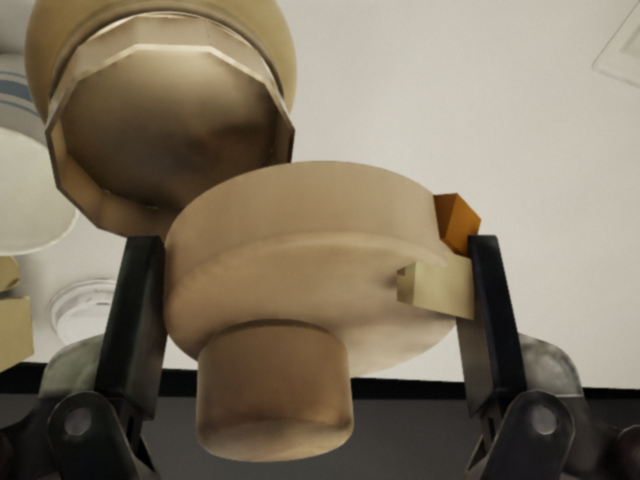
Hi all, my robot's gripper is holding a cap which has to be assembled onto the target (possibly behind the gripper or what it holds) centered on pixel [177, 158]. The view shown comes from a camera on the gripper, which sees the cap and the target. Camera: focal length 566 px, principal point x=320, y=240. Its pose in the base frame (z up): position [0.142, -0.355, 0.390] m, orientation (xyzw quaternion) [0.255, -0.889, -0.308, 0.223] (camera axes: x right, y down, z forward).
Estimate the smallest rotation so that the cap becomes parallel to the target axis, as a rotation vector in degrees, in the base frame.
[14, -1, 0]
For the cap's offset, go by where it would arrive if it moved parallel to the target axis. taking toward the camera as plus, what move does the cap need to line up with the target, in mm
+18.1 mm
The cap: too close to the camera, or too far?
Too far
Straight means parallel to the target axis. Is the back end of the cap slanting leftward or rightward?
It slants leftward.
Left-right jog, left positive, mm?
29.4 mm
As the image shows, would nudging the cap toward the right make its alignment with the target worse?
Yes
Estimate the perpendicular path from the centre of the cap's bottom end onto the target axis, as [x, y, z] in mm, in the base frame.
[34.0, 6.4, 0.0]
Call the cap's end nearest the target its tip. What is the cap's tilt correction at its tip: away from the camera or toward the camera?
The tip needs 10° away from the camera.
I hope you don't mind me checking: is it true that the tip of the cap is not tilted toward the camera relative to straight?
No
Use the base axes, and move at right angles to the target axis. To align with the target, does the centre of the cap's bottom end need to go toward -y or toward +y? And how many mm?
6.4 mm +y
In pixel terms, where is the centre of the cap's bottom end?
x=311, y=255
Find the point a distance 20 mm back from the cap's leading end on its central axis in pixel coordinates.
x=316, y=322
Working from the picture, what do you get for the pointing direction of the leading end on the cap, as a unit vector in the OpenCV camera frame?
[-0.07, -0.81, 0.59]
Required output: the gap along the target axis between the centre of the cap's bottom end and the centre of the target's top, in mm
30.9
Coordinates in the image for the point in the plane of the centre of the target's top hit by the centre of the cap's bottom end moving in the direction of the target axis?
x=288, y=187
